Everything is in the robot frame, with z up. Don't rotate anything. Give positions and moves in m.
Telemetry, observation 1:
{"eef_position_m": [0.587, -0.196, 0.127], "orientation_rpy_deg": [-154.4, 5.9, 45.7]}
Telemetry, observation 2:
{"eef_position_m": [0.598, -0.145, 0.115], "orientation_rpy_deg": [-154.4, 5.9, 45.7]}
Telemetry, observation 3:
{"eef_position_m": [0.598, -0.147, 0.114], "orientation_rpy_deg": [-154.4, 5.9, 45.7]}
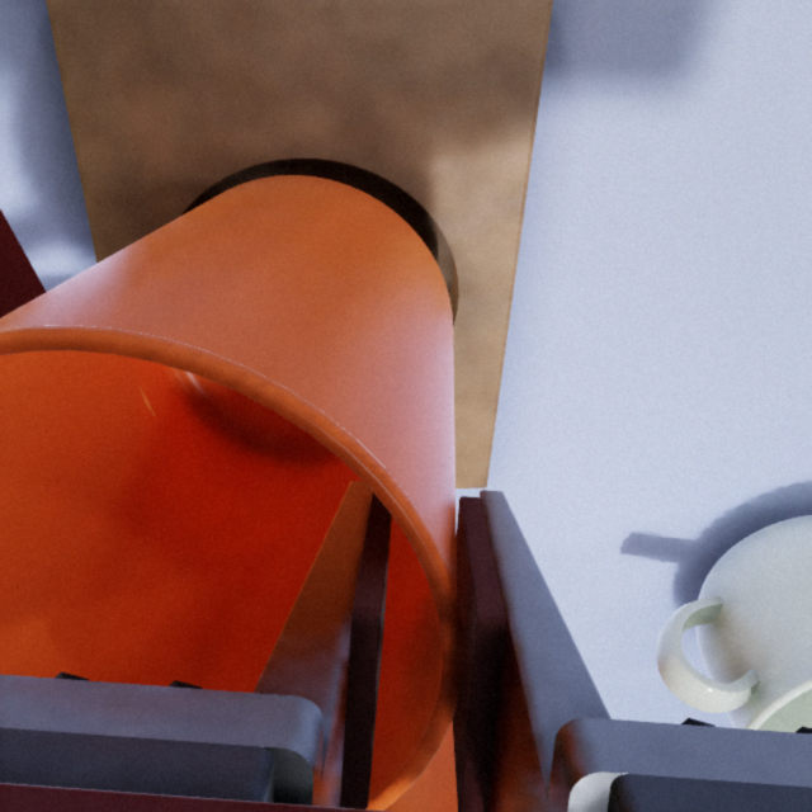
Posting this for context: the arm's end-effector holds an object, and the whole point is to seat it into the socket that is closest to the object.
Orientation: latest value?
[-154.4, 5.9, 45.7]
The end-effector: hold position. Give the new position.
[0.598, -0.147, 0.114]
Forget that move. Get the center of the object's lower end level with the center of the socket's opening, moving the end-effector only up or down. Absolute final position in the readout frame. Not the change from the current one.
[0.598, -0.147, 0.104]
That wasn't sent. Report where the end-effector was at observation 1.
[0.587, -0.196, 0.127]
